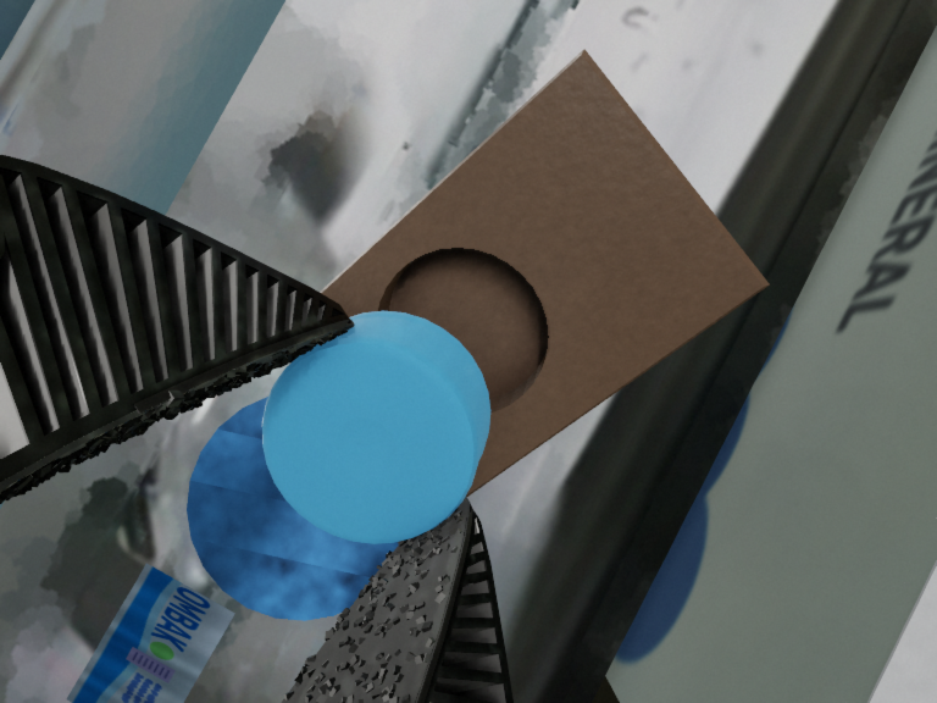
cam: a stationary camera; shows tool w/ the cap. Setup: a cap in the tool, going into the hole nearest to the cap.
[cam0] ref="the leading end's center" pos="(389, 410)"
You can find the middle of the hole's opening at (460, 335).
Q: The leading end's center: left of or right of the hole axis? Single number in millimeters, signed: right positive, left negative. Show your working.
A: Leading end at (389, 410), hole at (460, 335)
Gap along the axis ≈ 35.0 mm
Pushed straight in, it lands at (436, 346)
Its miss has a component of 23.8 px left
Scale that way ≈ 4.66 px/mm
Offset = 23.8 / 4.66 = 5.1 mm
Answer: -5.1
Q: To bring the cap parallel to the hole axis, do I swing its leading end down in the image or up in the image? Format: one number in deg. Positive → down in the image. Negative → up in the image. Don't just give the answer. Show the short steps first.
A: Leading end at (389, 410)
10 mm back along its center line: (375, 432)
If it were straight, that would be at (371, 435)
The difference has a component of 2.9 px up in the image
At about 6.02 px/mm, that's 2.9 / 6.02 = 0.5 mm
Its back end leans asin(0.5 / 10) = 3° that way, so its leading end points down in the image
Answer: -3
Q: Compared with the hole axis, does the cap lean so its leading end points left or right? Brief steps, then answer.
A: Leading end at (389, 410)
10 mm back along its center line: (375, 432)
If it were straight, that would be at (371, 435)
The difference has a component of 4.6 px right
At about 6.34 px/mm, that's 4.6 / 6.34 = 0.7 mm
Its back end leans asin(0.7 / 10) = 4° that way, so its leading end points left
Answer: Left
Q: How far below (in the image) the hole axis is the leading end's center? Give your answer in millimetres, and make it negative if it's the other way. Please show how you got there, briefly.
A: Leading end at (389, 410), hole at (460, 335)
Gap along the axis ≈ 35.0 mm
Pushed straight in, it lands at (436, 346)
Its miss has a component of 12.5 px down in the image
Scale that way ≈ 4.54 px/mm
Offset = 12.5 / 4.54 = 2.8 mm
Answer: 2.8
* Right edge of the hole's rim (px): (548, 339)
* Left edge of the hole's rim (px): (375, 330)
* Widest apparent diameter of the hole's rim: 175 px
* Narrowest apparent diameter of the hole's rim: 163 px
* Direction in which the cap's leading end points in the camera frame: [0.11, -0.26, 0.96]
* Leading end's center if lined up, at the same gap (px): (419, 396)
